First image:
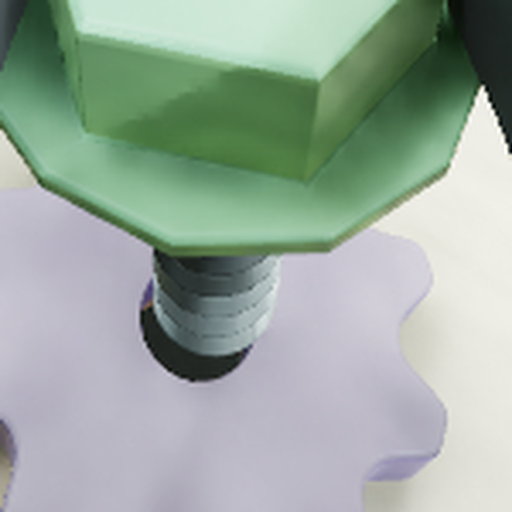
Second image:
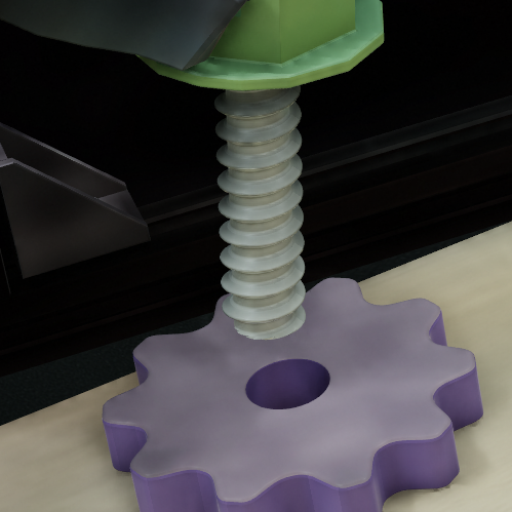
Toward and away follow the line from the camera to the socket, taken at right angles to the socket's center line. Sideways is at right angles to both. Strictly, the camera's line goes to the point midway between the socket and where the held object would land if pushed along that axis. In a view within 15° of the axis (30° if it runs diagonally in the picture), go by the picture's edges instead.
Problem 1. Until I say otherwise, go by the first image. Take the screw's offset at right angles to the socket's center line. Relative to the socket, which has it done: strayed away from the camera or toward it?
toward
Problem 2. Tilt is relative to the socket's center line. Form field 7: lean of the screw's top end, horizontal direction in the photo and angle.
Left, 8°
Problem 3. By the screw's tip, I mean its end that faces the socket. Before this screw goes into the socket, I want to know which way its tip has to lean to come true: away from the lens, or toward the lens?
Away from the lens
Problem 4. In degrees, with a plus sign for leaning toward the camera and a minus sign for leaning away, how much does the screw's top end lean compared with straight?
-2°
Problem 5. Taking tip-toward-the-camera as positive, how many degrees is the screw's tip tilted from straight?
2 degrees
